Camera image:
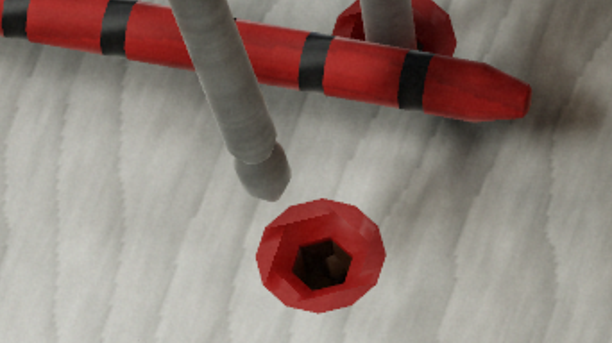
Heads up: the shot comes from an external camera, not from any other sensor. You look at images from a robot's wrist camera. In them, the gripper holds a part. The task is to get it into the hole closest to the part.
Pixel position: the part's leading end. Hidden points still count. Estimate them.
(272, 194)
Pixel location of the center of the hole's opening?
(320, 255)
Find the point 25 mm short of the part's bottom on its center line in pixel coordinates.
(201, 10)
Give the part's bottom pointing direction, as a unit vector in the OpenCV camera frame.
[0.14, 0.50, 0.85]
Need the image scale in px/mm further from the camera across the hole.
11.1
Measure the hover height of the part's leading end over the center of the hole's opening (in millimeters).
11.9 mm
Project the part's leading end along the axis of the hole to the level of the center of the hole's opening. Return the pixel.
(286, 267)
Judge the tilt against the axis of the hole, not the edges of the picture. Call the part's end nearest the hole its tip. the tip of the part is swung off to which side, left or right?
right
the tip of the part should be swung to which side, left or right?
left
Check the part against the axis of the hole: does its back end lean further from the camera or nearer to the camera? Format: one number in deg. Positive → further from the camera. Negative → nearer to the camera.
+5.3
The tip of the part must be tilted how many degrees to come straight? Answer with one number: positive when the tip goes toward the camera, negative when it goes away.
-5.3°
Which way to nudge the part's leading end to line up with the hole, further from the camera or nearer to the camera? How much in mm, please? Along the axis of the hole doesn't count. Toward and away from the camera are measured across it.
further, 0.5 mm
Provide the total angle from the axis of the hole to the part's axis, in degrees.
8.1°
